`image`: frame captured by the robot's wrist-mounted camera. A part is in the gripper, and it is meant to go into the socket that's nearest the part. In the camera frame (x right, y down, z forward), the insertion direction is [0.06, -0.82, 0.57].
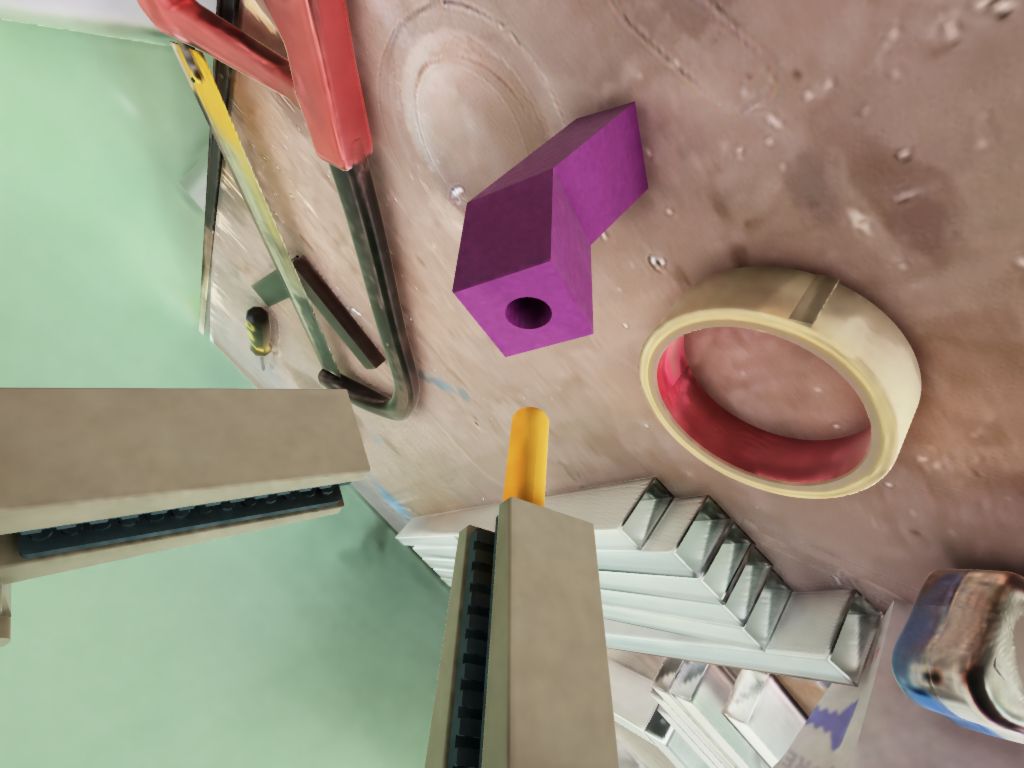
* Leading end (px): (531, 412)
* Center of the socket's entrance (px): (528, 313)
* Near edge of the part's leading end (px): (531, 402)
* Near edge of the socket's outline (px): (529, 297)
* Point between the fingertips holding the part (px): (524, 542)
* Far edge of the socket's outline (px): (527, 329)
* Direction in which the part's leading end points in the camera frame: [0.09, -0.76, 0.65]
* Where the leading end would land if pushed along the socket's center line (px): (535, 321)

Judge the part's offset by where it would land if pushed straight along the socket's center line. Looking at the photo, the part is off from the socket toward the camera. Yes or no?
No

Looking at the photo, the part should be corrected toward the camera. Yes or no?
Yes

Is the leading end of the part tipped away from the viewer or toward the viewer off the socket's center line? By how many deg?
6° away

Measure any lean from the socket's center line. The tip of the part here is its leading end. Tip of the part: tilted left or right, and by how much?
Right by 2°

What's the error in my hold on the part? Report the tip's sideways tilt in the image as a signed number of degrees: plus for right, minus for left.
2°
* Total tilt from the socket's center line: 6°
